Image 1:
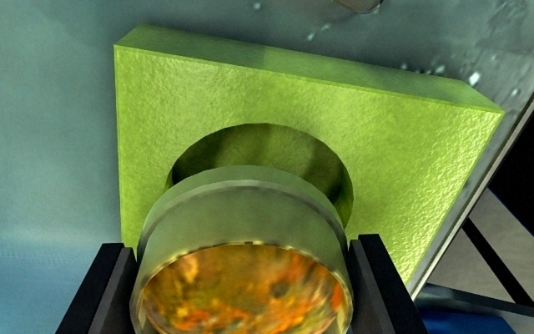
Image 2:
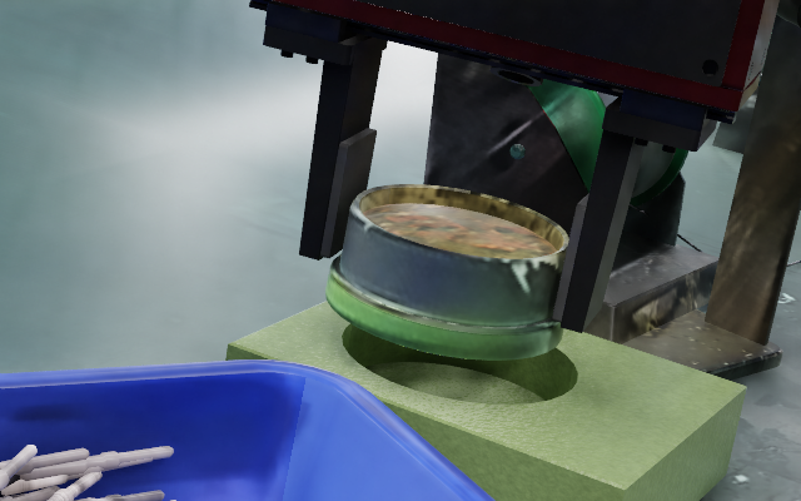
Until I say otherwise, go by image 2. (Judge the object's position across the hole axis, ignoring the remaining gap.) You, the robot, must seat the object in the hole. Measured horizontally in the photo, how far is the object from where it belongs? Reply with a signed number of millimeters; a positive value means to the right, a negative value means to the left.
-7.3 mm
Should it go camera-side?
No.
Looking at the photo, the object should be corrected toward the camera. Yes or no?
No
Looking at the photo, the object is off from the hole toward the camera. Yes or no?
Yes
